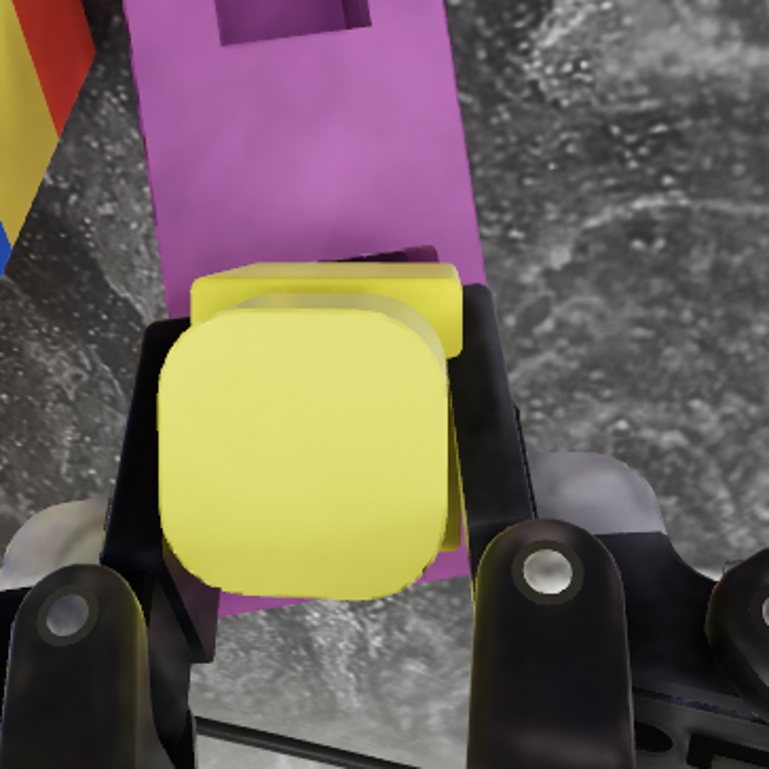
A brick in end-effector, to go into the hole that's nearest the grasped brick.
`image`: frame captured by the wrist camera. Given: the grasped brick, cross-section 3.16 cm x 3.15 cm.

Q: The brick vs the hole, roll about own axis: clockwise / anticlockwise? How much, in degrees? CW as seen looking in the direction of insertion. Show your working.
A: Across its leading end, its midline runs from (250, 365) to (457, 368)
Matched to the hole, that would run from (251, 379) to (456, 353)
So it's rolled about 8° clockwise
Answer: Clockwise, 8°
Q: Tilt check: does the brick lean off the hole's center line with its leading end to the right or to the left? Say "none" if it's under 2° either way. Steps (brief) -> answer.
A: Leading end at (352, 366)
50 mm back along its center line: (310, 437)
If it were straight, that would be at (407, 403)
The difference has a component of 96.1 px to the left
At about 9.62 px/mm, that's 96.1 / 9.62 = 10.0 mm
Its tail end leans asin(10.0 / 50) = 12° that way, so its leading end points to the right
Answer: Right
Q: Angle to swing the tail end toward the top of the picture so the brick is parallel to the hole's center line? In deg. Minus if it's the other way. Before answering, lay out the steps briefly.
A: Leading end at (352, 366)
50 mm back along its center line: (310, 437)
If it were straight, that would be at (407, 403)
The difference has a component of 34.5 px toward the bottom of the picture
At about 9.71 px/mm, that's 34.5 / 9.71 = 3.6 mm
Its tail end leans asin(3.6 / 50) = 4° that way, so its leading end points toward the top of the picture
Answer: +4
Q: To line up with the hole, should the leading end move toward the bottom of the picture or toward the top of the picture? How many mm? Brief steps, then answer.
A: Leading end at (352, 366), hole at (346, 366)
Gap along the axis ≈ 7.7 mm
Pushed straight in, it lands at (346, 363)
Its miss has a component of 3.6 px toward the top of the picture
Scale that way ≈ 6.29 px/mm
Offset = 3.6 / 6.29 = 0.6 mm
Answer: Down, 0.6 mm
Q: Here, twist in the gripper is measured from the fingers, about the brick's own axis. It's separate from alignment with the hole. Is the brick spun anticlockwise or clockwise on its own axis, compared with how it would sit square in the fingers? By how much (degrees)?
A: Clockwise, 7°
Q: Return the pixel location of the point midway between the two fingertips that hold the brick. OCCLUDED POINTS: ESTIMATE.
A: (324, 351)
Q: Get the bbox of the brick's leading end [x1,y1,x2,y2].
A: [249, 262, 457, 472]
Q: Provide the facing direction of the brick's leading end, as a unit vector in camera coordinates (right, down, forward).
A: [0.14, -0.04, 0.99]
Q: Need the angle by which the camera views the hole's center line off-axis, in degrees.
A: 8°
